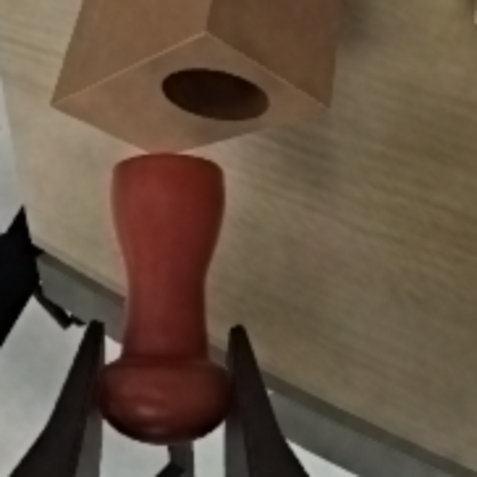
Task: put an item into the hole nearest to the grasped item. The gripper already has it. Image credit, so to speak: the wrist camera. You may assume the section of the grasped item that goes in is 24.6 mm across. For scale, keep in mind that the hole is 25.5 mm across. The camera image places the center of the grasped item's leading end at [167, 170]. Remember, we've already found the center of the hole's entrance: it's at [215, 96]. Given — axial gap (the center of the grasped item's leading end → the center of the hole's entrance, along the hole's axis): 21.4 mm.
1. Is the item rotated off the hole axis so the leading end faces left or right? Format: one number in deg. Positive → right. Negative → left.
-10.8

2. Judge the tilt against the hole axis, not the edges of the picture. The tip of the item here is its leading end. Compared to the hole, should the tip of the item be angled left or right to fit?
Right.

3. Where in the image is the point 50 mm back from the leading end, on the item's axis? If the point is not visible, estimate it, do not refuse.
[163, 408]

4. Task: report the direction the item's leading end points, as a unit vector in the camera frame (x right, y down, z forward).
[0.01, -0.92, 0.40]

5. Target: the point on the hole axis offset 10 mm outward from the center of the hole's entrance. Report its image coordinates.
[207, 135]

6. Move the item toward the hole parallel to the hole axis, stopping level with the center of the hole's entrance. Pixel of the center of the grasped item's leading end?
[187, 83]
